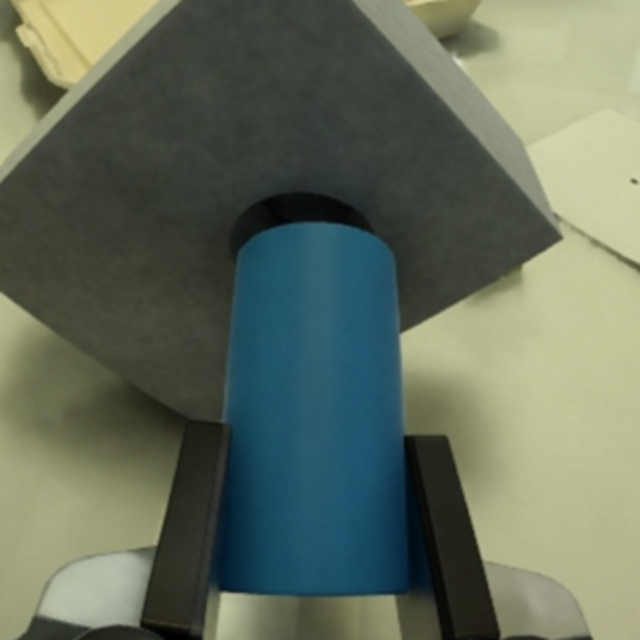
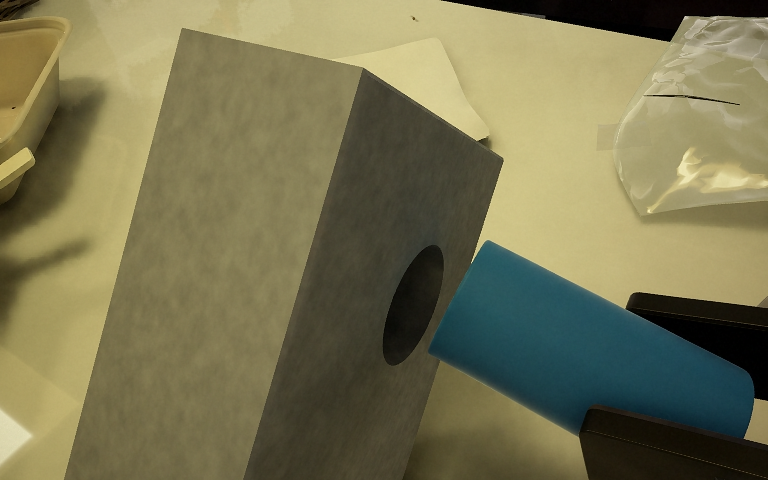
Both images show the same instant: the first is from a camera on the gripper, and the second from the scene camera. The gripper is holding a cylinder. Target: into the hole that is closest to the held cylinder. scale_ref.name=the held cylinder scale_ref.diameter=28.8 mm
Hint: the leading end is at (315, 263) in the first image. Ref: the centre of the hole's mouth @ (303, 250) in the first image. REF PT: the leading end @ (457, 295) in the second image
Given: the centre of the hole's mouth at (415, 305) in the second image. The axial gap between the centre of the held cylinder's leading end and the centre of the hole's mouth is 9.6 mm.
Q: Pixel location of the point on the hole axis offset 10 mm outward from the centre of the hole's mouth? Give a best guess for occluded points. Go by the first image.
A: (300, 286)

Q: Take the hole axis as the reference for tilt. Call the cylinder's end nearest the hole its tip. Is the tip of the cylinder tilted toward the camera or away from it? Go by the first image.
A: toward

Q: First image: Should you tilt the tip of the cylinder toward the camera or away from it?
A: away

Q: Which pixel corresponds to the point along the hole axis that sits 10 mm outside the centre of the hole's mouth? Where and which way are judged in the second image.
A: (453, 320)

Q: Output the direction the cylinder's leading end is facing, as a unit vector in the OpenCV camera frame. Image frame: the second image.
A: [-0.87, -0.46, 0.19]

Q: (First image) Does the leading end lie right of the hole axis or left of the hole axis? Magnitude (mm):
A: Right, 3 mm

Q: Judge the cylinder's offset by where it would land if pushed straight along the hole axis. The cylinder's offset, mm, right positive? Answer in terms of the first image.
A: 3 mm

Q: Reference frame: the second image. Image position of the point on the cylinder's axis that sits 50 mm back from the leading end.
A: (670, 409)

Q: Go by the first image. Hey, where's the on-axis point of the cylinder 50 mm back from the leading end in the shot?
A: (313, 540)

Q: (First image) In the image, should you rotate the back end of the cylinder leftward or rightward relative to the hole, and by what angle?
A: Leftward, 2°

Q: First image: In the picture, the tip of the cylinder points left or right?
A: left

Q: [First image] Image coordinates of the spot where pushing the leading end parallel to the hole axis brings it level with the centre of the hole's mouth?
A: (317, 229)

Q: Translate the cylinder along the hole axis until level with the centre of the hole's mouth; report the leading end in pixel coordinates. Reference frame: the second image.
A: (419, 281)

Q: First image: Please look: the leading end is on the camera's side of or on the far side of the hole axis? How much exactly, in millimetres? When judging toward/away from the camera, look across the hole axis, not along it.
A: Camera's side, 6 mm

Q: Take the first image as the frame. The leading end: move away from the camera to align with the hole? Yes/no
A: Yes

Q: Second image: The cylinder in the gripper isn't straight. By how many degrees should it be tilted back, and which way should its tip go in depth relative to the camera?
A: 14°, tip away from the camera

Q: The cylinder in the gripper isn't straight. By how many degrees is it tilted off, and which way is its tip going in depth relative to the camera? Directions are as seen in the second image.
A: 14°, tip toward the camera
